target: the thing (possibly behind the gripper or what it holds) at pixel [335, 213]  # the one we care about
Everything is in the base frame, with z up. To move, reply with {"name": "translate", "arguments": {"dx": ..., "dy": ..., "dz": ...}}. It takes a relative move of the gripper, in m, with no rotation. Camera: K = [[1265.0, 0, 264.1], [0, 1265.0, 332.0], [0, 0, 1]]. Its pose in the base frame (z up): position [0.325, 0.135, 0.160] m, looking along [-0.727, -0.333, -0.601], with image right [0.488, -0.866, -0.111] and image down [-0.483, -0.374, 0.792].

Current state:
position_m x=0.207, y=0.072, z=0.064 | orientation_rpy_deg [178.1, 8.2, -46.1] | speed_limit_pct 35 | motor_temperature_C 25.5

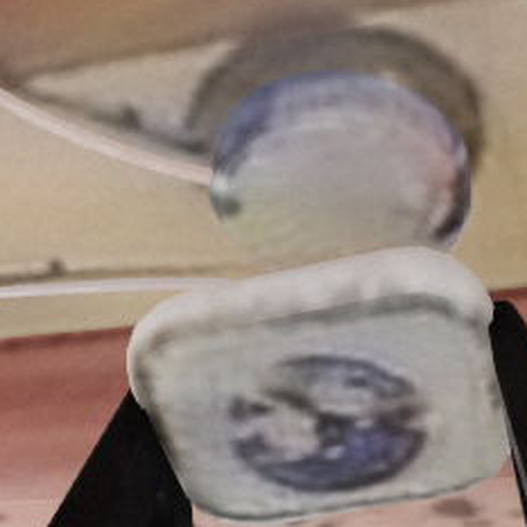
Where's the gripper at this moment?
x=0.207, y=0.072, z=0.064

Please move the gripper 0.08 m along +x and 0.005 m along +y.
{"name": "translate", "arguments": {"dx": 0.080, "dy": 0.005, "dz": 0.000}}

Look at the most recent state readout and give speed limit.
35%
